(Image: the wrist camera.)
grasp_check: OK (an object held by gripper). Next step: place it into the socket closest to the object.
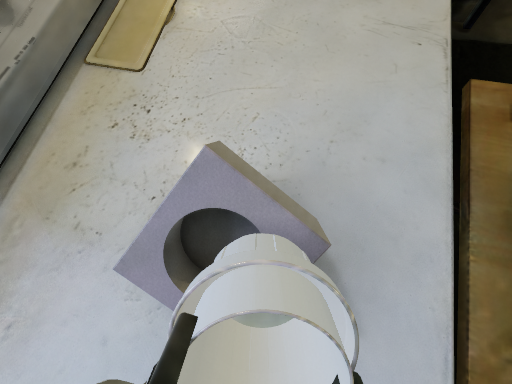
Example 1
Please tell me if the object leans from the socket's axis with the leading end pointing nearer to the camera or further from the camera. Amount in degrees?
further, 1°
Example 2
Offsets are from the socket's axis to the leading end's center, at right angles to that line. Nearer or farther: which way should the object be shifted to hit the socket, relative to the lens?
Farther
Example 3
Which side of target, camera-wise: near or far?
Near.
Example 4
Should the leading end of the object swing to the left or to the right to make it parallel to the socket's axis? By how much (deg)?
right, 1°
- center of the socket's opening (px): [215, 258]
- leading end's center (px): [261, 281]
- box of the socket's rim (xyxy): [163, 208, 268, 304]
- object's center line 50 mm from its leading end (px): [262, 353]
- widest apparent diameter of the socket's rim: 106 px
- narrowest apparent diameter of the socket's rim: 96 px
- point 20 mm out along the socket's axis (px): [209, 274]
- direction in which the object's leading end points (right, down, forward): [0.02, -0.21, 0.98]
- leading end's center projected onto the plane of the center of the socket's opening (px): [262, 253]
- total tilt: 2°
